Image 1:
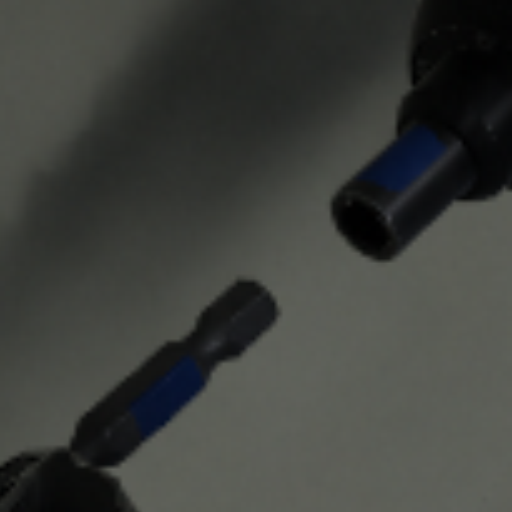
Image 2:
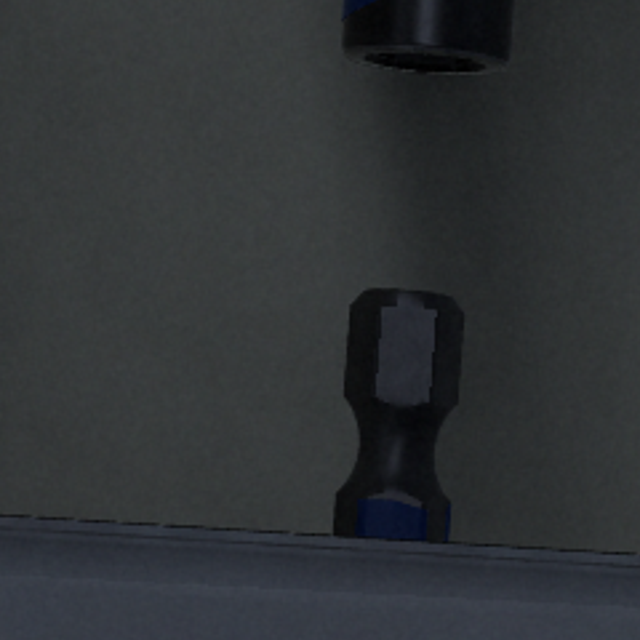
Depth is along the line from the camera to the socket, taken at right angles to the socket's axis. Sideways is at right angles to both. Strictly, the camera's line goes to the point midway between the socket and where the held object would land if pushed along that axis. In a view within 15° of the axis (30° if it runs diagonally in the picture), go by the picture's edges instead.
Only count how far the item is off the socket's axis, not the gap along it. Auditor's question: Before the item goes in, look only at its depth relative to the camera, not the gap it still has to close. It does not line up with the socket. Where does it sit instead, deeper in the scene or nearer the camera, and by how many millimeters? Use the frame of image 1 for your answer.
Deeper in the scene, 4.5 mm
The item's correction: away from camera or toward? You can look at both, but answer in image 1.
Toward the camera.
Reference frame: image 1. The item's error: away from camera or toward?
Away from the camera.
